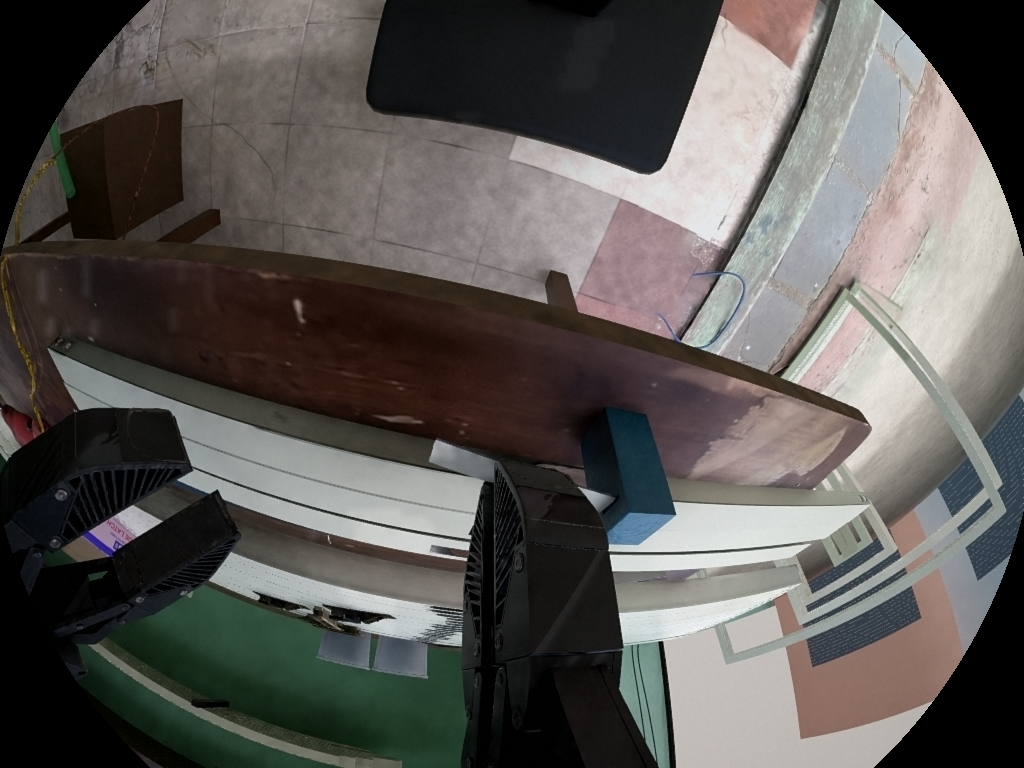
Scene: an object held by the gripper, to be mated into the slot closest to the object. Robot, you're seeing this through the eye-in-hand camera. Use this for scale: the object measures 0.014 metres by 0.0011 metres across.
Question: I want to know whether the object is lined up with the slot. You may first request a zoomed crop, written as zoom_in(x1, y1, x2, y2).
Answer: zoom_in(570, 460, 670, 560)
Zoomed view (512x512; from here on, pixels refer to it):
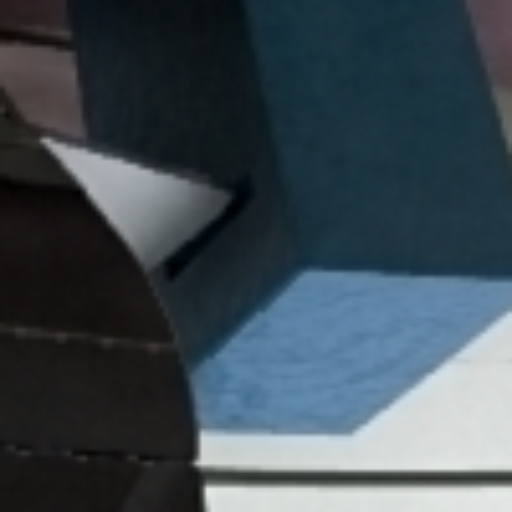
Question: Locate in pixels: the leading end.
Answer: (191, 232)
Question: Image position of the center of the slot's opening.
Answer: (207, 229)
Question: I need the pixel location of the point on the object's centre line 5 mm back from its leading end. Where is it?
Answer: (140, 218)
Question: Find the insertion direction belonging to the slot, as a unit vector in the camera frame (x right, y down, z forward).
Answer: [0.96, 0.20, 0.18]
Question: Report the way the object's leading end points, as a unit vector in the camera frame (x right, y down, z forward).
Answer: [0.92, 0.35, 0.16]
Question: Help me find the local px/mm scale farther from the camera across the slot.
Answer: 5.7
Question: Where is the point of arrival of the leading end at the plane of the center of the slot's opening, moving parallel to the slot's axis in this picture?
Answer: (216, 235)
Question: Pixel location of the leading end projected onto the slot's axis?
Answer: (182, 227)
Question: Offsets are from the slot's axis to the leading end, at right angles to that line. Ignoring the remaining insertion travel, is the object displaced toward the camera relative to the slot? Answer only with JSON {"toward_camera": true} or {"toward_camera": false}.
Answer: {"toward_camera": true}
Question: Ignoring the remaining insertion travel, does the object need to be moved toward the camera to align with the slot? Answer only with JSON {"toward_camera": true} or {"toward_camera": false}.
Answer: {"toward_camera": false}
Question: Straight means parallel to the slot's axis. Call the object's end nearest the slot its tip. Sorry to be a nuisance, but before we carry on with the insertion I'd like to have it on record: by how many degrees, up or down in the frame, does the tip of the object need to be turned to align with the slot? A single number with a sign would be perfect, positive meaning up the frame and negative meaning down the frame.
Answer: +9°
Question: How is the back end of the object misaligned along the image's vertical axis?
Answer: Tilted up
